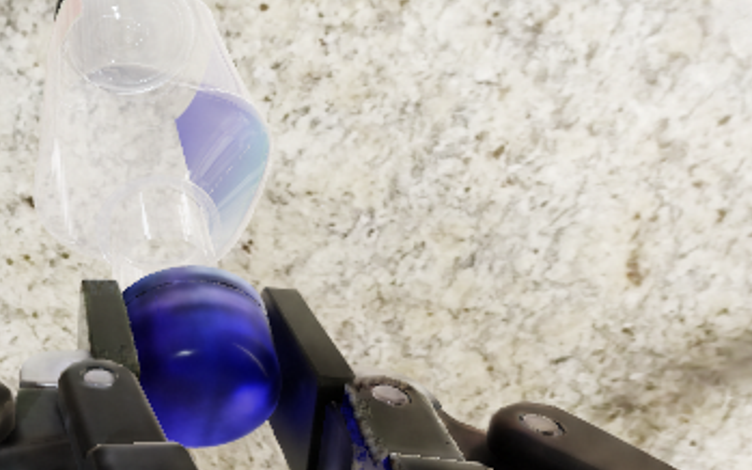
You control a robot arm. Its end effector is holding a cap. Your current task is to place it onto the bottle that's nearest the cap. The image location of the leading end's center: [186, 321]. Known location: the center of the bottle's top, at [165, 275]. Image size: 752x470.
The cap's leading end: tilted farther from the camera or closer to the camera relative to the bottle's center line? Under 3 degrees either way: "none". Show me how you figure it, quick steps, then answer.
Leading end at [186, 321]
20 mm back along its center line: [200, 405]
If it were straight, that would be at [199, 392]
The difference has a component of 13.8 px farther from the camera
At about 4.36 px/mm, that's 13.8 / 4.36 = 3.2 mm
Its tail end leans asin(3.2 / 20) = 9° that way, so its leading end points closer to the camera
=> Closer
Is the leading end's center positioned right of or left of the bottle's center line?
Right
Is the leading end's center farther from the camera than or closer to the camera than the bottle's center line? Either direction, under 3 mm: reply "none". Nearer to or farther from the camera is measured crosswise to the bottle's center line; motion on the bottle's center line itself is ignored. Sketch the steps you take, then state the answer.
Leading end at [186, 321], bottle at [165, 275]
Gap along the axis ≈ 34.1 mm
Pushed straight on, it lands at [168, 230]
Its miss has a component of 44.1 px closer to the camera
Scale that way ≈ 3.57 px/mm
Offset = 44.1 / 3.57 = 12.4 mm
=> Closer
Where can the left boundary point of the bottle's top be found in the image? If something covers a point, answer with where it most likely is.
[112, 283]
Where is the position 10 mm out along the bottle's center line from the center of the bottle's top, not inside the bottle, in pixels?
[169, 300]
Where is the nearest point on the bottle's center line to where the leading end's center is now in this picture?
[181, 372]
